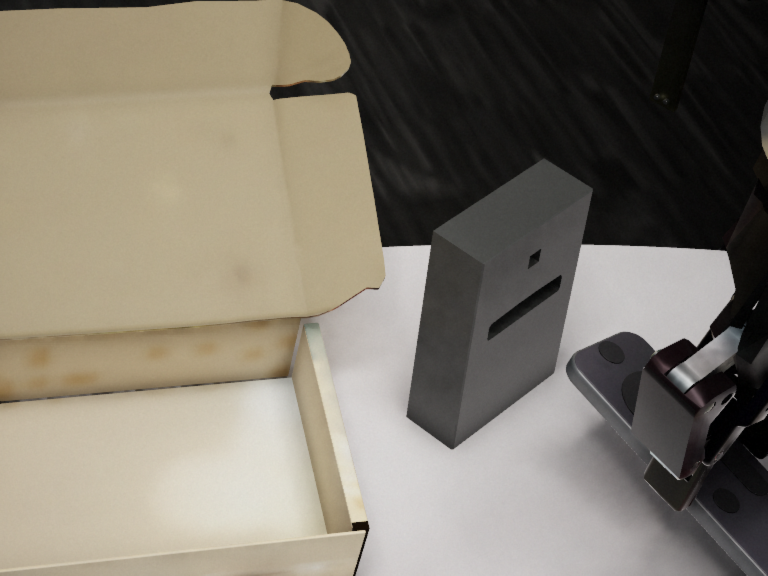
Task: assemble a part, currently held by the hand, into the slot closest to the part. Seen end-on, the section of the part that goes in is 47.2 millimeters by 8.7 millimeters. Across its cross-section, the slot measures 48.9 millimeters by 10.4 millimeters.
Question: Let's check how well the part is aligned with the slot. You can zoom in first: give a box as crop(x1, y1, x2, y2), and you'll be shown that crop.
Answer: crop(368, 176, 768, 576)
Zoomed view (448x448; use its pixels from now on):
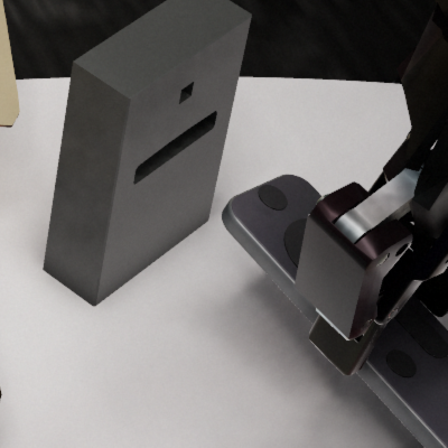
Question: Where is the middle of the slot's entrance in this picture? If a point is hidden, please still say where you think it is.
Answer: [176, 146]
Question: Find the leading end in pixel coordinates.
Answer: [254, 190]
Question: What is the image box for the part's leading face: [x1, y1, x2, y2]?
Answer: [217, 169, 289, 211]
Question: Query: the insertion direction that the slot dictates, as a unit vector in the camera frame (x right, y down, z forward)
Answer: [-0.73, -0.51, 0.46]
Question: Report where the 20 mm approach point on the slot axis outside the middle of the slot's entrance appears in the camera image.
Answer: [216, 173]
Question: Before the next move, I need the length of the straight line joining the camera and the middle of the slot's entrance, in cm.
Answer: 86.0 cm
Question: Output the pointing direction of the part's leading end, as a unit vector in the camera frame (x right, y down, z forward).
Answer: [-0.62, -0.70, 0.35]
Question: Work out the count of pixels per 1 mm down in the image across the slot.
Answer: 2.6
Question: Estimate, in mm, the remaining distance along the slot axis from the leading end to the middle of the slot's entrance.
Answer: 33.6 mm
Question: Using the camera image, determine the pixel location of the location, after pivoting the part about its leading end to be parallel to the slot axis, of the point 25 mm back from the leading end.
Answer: [306, 225]
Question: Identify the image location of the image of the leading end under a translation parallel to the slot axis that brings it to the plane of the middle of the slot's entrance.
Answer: [185, 144]
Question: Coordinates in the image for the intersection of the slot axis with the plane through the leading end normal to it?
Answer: [244, 192]
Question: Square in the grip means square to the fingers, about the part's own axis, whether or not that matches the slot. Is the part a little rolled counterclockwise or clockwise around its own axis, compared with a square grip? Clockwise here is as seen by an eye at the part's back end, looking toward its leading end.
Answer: clockwise
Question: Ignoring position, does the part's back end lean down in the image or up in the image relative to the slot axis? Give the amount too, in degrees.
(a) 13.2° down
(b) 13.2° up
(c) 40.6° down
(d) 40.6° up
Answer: a
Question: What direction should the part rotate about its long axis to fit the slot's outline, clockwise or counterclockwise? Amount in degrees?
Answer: 11.4° counterclockwise
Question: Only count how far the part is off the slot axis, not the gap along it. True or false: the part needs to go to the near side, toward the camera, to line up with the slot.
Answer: True
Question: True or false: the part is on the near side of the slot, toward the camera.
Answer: False
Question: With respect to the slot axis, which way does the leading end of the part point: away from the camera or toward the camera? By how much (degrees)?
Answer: 5.3° toward
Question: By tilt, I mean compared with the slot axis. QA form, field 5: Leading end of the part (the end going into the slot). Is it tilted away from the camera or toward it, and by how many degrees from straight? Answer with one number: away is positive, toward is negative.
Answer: -5.3°
